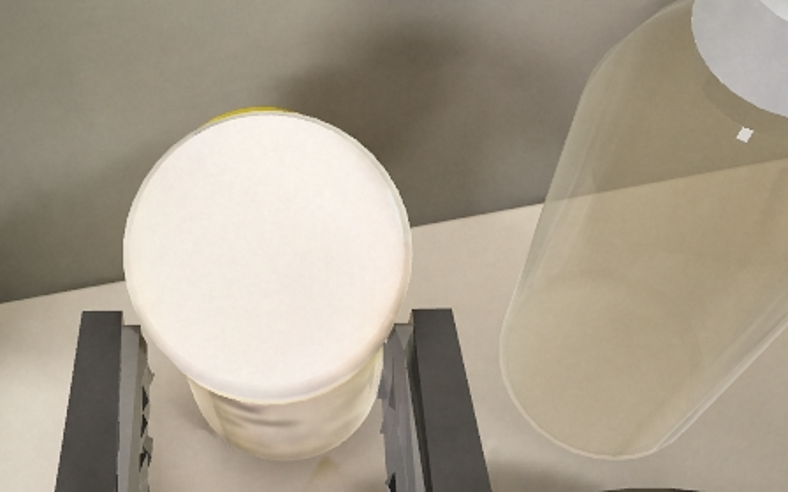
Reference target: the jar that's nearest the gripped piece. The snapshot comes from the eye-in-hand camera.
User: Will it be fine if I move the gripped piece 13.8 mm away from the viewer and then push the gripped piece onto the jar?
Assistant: Not yet. Swing the gripped piece's top 13° away from the viewer, pivoting on its leading end. Then make that move, and guide it straight on.
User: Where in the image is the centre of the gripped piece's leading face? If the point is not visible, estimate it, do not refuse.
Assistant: [270, 267]
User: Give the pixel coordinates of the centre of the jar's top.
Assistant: [259, 193]
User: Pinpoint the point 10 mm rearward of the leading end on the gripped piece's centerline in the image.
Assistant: [267, 252]
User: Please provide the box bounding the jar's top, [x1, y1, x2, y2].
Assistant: [160, 107, 359, 286]
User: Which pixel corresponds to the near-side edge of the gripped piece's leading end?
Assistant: [290, 403]
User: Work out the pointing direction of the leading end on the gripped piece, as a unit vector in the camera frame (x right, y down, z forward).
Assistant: [0.05, 0.27, 0.96]
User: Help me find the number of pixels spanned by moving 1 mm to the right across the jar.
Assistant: 7.7
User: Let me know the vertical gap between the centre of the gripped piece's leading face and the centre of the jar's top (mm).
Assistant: 7.9 mm
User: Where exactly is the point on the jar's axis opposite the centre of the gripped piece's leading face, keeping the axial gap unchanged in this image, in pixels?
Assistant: [255, 164]
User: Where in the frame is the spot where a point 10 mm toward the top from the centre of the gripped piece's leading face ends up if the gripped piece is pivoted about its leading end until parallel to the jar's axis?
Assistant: [264, 232]
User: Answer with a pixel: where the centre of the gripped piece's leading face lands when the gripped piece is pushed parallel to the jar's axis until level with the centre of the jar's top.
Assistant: [273, 292]
